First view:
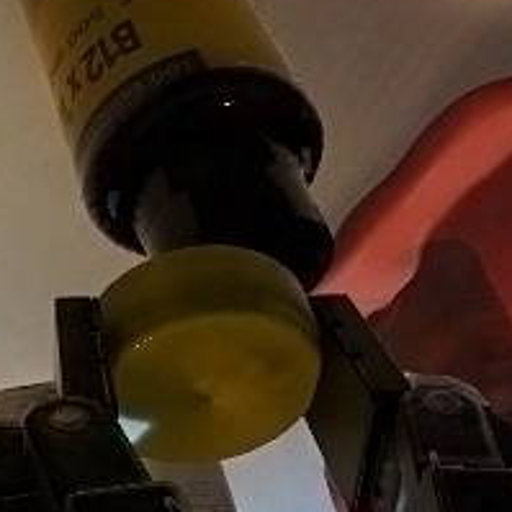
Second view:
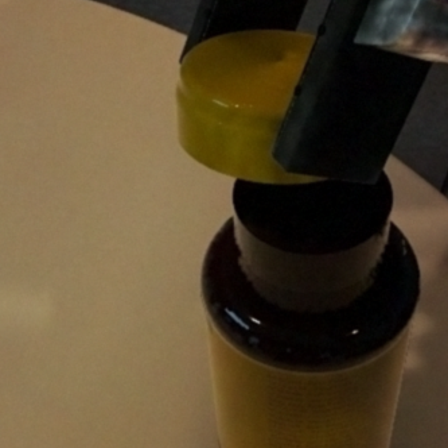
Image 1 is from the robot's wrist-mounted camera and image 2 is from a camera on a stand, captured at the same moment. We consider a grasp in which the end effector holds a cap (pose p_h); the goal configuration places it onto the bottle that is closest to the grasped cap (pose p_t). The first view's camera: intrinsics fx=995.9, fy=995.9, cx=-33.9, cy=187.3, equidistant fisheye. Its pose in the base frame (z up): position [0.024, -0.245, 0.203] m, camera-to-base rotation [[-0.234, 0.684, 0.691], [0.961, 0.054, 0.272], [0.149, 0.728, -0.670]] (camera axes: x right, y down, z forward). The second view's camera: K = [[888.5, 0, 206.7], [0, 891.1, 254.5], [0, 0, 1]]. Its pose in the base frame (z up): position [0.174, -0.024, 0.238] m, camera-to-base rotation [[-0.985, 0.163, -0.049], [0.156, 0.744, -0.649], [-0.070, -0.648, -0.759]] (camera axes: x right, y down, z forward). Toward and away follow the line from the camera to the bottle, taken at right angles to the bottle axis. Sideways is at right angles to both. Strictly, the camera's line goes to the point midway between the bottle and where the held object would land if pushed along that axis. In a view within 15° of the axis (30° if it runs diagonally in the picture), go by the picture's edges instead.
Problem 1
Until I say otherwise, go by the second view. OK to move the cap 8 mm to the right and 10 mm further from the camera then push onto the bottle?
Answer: Not yet. That move goes the wrong way. Swing the cap's back end 5 degrees to the left and 13 degrees nearer to the camera, pivoting on its leading end. Shift the cap 8 mm to the right and 10 mm nearer to the camera. Then guide it straight on.
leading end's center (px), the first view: (196, 333)
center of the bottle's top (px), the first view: (251, 277)
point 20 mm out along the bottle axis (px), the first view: (288, 370)
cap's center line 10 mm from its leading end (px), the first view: (205, 375)
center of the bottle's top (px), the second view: (312, 193)
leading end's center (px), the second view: (272, 132)
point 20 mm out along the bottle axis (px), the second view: (314, 118)
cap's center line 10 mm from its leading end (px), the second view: (276, 87)
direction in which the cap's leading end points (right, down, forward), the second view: [-0.04, 0.80, 0.60]
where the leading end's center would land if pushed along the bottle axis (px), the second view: (273, 160)
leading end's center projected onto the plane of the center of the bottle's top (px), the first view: (184, 296)
